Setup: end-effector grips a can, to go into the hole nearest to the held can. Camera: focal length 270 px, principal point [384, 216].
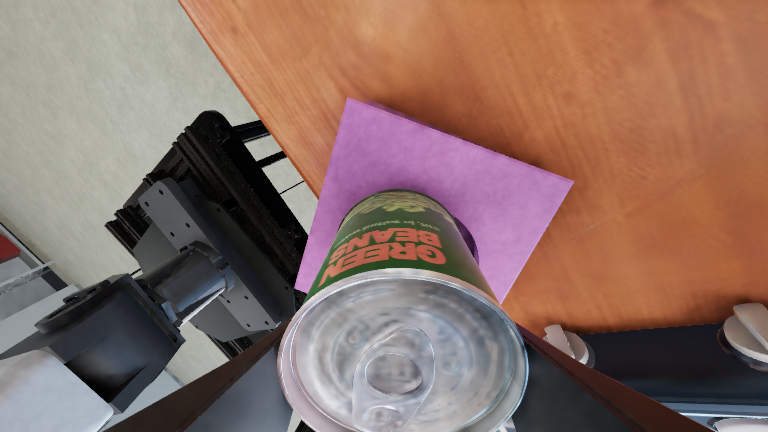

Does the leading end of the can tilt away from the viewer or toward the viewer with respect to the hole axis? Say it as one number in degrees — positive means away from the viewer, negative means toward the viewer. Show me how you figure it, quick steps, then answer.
If it were straight, the can would be seen about 24° from end-on
It's seen about 27° from end-on
Its tail end leans 27 - 24 = 3° away from the viewer, so its leading end points toward the viewer
=> -3

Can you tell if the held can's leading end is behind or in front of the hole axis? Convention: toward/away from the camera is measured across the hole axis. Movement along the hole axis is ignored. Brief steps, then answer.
Leading end at [397, 248], hole at [415, 263]
Gap along the axis ≈ 5.8 mm
Pushed straight in, it lands at [398, 244]
Its miss has a component of 15.3 px toward the viewer
Scale that way ≈ 1.59 px/mm
Offset = 15.3 / 1.59 = 9.6 mm
=> in front

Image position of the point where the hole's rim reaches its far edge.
[405, 314]

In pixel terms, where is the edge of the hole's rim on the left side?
[355, 252]

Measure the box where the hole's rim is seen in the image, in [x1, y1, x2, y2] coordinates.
[355, 204, 478, 315]

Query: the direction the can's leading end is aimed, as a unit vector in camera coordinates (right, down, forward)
[0.04, -0.35, 0.94]

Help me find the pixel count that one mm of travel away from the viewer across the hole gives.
1.6

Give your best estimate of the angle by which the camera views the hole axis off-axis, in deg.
26

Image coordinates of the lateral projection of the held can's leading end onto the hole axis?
[414, 268]

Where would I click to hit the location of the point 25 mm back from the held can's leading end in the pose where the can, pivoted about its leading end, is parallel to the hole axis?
[392, 270]
